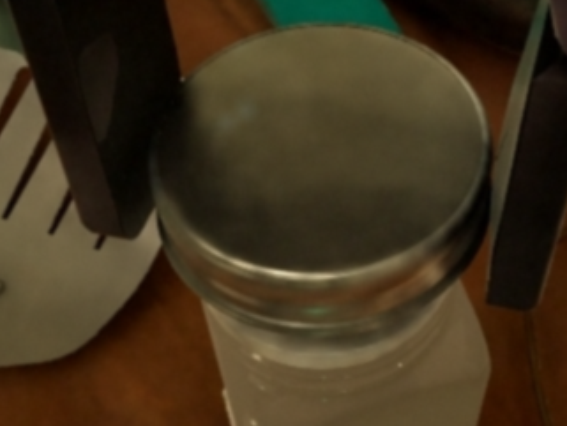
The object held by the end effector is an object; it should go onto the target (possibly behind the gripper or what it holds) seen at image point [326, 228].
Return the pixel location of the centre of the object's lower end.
[325, 191]
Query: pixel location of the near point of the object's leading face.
[342, 338]
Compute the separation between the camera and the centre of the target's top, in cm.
12.6 cm
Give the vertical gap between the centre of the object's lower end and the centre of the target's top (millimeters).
10.3 mm
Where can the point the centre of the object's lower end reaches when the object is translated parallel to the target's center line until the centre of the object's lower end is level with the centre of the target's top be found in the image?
[330, 231]
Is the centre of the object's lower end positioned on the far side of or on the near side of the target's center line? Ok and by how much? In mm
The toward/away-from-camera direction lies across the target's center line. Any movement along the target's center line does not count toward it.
near side, 0.5 mm
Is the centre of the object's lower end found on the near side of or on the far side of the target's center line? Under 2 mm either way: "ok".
ok
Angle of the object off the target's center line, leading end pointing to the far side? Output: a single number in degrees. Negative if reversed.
-3.6
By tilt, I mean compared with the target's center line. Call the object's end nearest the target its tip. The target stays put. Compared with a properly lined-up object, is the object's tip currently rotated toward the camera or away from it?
The tip is rotated 3.6° toward the camera.
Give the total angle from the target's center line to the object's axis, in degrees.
3.7°
